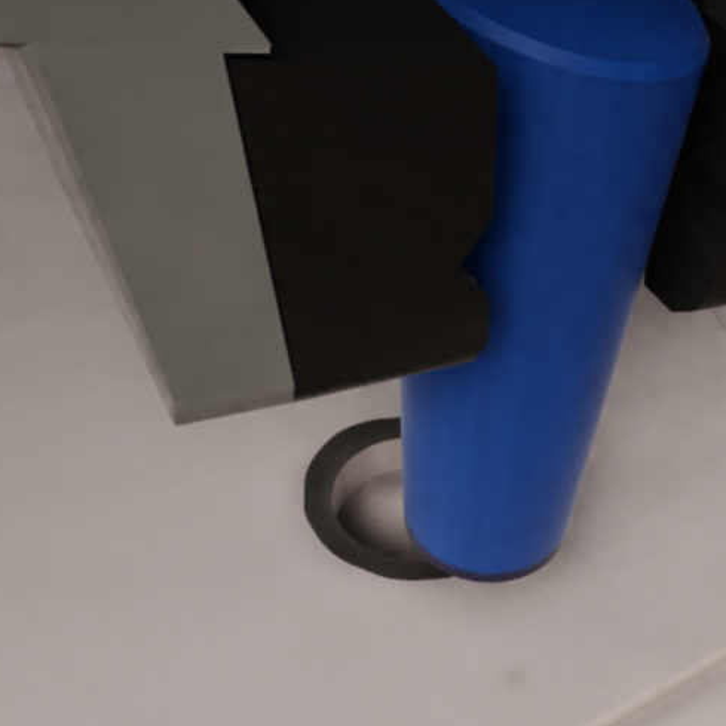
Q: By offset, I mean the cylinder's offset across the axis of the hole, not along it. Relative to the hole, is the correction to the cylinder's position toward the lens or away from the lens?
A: Away from the lens

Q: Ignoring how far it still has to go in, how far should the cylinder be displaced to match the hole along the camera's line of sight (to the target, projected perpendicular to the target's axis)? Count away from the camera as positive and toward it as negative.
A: +7.1 mm

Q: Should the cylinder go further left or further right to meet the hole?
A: left

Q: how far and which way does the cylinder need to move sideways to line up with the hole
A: 7.2 mm left

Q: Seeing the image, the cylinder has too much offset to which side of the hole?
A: The right
